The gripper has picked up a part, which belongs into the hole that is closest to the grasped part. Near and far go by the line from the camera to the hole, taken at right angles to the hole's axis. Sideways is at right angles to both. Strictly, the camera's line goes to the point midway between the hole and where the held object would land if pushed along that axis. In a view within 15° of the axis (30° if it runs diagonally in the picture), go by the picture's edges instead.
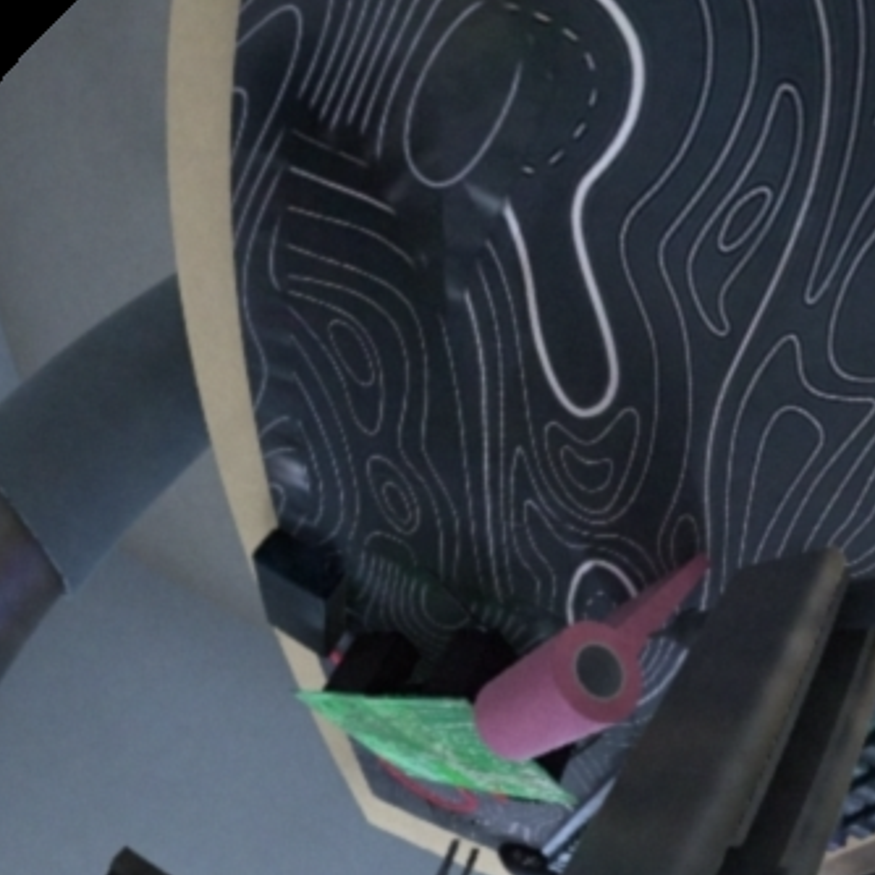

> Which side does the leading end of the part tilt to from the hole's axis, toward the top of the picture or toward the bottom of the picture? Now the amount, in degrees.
12° up
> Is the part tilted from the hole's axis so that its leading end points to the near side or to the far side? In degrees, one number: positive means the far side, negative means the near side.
12
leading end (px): x=646, y=636
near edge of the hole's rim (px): x=580, y=682
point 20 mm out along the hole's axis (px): x=643, y=647
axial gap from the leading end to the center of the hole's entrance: 20.6 mm
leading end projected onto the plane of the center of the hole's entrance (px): x=602, y=661
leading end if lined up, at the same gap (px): x=644, y=646
